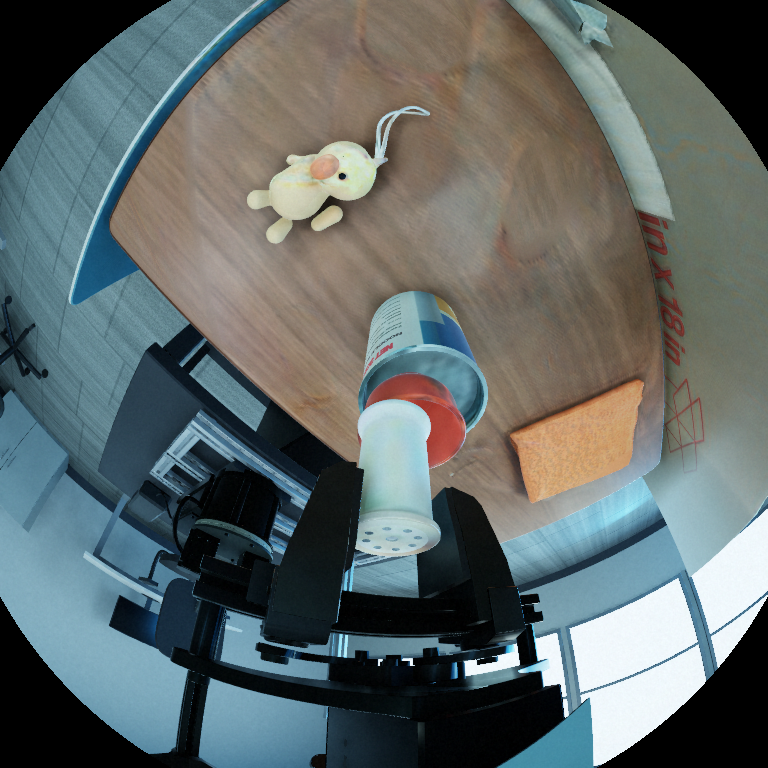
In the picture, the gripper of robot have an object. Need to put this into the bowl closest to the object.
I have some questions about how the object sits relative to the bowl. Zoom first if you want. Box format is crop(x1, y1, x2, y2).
crop(220, 320, 520, 620)
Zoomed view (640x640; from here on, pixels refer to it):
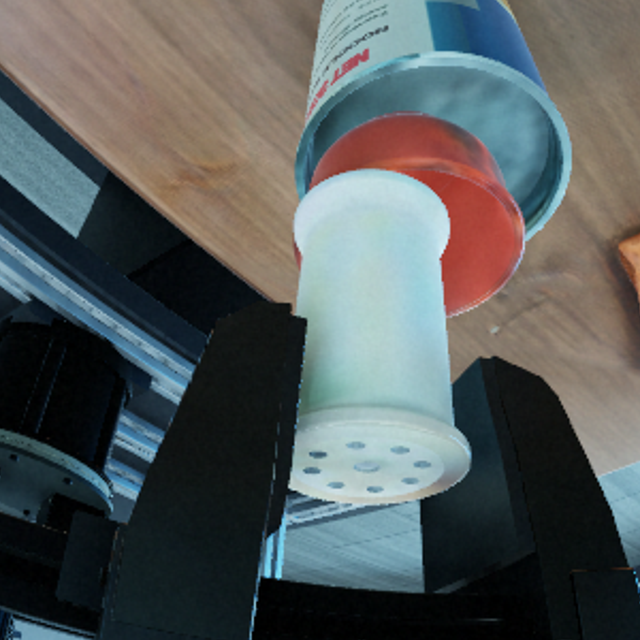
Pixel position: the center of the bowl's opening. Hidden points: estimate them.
(410, 254)
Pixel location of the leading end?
(371, 228)
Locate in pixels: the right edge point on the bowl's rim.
(515, 249)
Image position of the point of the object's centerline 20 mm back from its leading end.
(370, 311)
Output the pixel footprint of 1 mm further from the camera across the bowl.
3.4
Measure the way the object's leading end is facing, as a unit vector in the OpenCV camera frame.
[0.04, -0.60, 0.80]
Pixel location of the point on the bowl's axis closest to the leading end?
(410, 260)
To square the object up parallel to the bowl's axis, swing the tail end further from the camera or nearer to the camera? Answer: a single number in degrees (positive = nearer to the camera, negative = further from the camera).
1
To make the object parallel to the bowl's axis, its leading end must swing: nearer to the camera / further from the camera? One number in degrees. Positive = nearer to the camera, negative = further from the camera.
-1
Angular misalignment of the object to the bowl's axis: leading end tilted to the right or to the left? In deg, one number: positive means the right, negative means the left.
1
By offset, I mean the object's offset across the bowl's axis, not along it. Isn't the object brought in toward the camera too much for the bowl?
Yes
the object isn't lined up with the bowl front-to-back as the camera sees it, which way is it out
forward, toward the camera
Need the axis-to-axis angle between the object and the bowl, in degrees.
1
